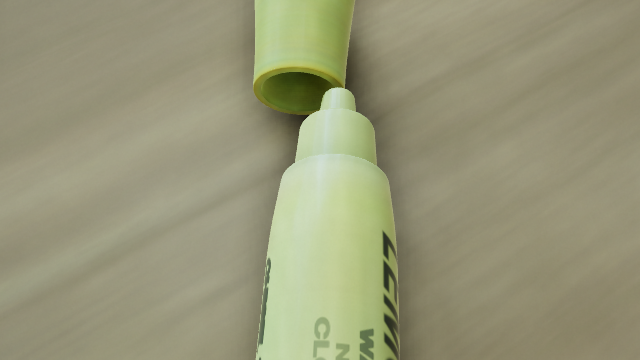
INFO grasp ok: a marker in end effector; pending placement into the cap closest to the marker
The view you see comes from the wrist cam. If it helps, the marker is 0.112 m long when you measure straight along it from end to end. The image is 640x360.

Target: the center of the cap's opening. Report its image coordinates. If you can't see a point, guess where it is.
(298, 92)
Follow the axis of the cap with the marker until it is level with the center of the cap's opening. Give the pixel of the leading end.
(339, 81)
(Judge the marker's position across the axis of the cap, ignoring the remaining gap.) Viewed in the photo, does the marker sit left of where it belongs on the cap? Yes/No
No
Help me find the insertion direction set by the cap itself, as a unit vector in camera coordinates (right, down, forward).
[0.04, -0.92, 0.40]
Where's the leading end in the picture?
(338, 89)
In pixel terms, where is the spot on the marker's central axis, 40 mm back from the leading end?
(329, 319)
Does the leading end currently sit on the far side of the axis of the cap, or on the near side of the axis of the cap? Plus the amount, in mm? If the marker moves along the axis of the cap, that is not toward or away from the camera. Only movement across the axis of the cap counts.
near side, 4.1 mm
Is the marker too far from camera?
No
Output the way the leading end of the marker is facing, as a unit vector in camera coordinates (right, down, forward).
[0.05, -0.82, 0.57]
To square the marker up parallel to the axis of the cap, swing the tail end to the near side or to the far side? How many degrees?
far side, 11°
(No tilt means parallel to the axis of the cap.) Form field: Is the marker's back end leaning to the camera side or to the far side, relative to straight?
The back end leans 11° to the camera side.
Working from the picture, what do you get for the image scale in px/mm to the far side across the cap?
3.1
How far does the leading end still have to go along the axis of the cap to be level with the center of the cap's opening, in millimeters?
1.4 mm
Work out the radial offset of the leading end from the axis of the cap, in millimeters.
7.8 mm
